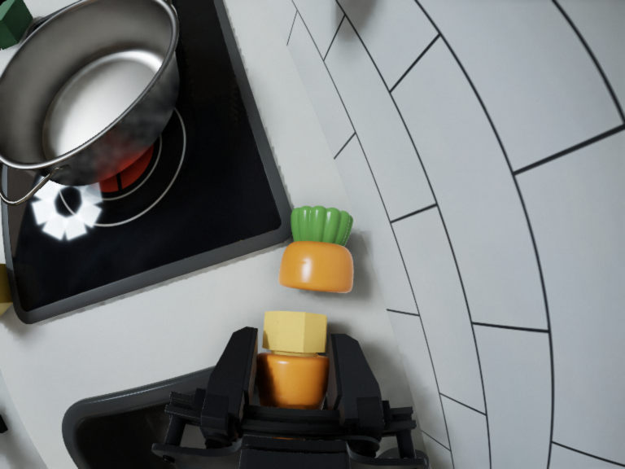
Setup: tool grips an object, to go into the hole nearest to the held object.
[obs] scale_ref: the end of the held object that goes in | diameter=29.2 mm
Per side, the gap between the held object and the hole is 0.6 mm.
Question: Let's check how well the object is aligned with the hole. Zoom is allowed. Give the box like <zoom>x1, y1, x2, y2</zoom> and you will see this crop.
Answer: <zoom>210, 250, 400, 440</zoom>
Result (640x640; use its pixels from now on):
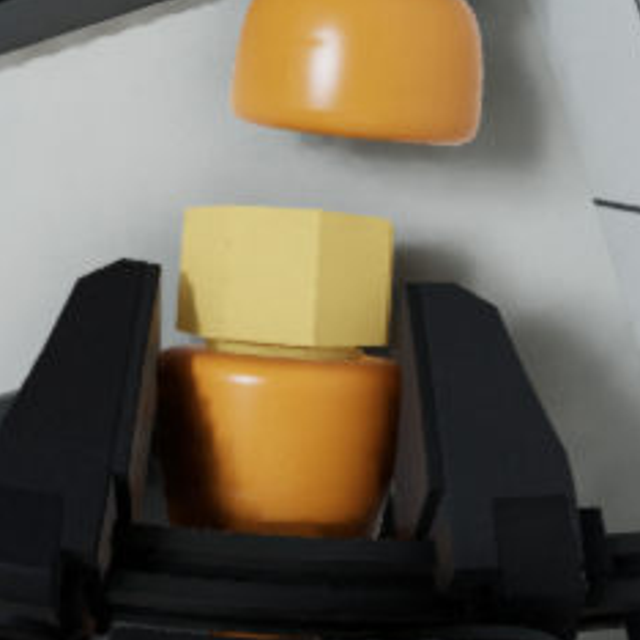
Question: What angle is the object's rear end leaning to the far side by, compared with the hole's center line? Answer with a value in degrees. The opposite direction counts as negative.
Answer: -12
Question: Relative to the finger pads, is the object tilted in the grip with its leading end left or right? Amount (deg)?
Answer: 0°
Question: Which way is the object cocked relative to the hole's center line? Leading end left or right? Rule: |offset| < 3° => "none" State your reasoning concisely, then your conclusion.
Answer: Leading end at (292, 218)
30 mm back along its center line: (279, 422)
If it were straight, that would be at (272, 412)
The difference has a component of 8.3 px right
At about 6.88 px/mm, that's 8.3 / 6.88 = 1.2 mm
Its rear end leans asin(1.2 / 30) = 2° that way, so its leading end points left
Final answer: none
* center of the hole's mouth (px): (351, 133)
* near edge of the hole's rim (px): (354, 137)
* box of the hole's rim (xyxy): [248, 122, 457, 144]
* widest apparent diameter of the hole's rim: 210 px
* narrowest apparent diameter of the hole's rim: 7 px
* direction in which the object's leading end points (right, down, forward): [0.05, -0.93, 0.36]
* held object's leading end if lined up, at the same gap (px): (342, 222)
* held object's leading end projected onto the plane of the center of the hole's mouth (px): (301, 128)
